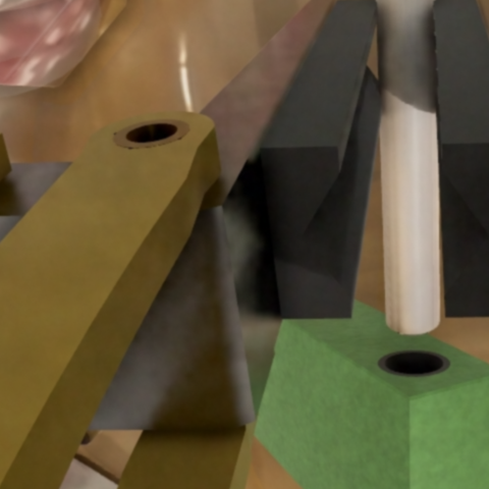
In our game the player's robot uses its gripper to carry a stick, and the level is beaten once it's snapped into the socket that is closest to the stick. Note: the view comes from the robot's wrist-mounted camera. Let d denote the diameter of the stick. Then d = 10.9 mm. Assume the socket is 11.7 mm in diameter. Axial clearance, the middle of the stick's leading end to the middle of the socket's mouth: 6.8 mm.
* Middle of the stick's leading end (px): (413, 323)
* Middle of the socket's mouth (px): (413, 362)
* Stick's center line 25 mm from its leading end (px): (410, 207)
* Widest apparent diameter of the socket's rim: 59 px
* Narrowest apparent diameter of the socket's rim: 22 px
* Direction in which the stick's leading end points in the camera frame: [0.03, 0.97, 0.26]
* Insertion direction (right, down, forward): [0.01, 1.00, 0.04]
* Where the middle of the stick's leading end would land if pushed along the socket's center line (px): (413, 355)
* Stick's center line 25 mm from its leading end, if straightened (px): (412, 201)
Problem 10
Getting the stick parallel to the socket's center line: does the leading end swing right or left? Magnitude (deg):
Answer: Left, 1°
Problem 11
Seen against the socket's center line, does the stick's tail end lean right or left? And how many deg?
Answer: Left, 1°
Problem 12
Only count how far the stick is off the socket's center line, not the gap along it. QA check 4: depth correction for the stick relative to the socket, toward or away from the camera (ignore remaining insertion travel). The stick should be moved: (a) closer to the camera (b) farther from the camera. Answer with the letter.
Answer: a
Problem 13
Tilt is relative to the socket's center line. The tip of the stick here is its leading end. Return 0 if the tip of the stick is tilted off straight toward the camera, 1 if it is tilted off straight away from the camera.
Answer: 1
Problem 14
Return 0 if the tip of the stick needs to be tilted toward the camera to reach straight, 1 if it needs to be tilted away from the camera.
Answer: 0
